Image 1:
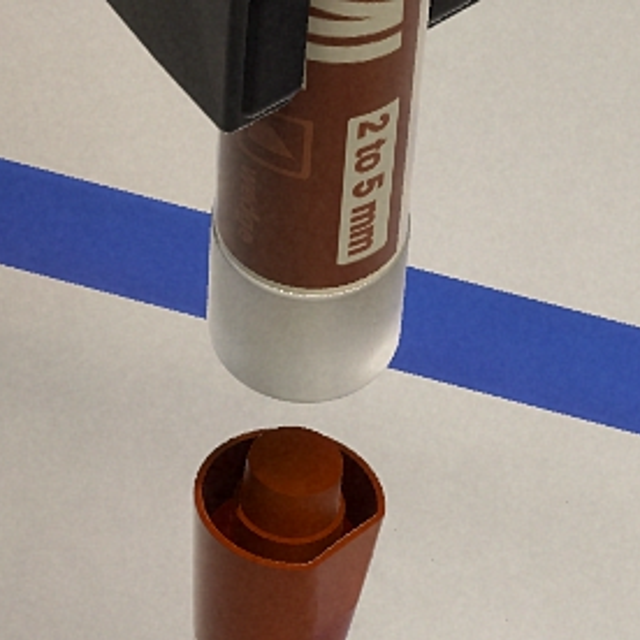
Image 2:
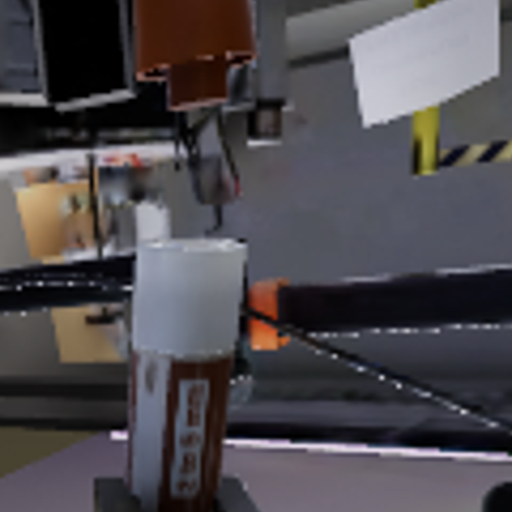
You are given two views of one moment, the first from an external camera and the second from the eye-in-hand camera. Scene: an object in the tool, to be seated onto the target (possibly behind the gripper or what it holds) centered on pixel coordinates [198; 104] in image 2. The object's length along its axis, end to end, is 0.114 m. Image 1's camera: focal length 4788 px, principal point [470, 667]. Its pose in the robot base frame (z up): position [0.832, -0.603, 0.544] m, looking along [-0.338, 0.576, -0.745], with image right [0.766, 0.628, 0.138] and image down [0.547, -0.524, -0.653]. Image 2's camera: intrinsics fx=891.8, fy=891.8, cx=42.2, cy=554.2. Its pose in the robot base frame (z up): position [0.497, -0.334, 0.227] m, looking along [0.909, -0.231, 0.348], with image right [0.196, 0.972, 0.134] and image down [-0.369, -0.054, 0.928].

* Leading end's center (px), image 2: [191, 242]
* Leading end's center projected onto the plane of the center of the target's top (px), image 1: [280, 475]
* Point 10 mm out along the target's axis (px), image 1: [307, 387]
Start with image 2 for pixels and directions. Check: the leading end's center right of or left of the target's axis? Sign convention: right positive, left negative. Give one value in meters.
-0.003
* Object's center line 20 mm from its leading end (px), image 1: [312, 193]
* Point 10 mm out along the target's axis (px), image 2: [203, 174]
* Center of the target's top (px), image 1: [295, 460]
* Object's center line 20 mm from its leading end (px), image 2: [181, 364]
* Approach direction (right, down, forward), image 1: [-0.14, 0.65, 0.74]
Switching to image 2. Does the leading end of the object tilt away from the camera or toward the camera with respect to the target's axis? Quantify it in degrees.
3 deg toward
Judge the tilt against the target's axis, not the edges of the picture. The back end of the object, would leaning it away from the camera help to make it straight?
No
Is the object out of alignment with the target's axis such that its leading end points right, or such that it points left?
Right
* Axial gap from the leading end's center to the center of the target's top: 0.020 m
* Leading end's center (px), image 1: [303, 326]
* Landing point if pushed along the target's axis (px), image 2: [181, 107]
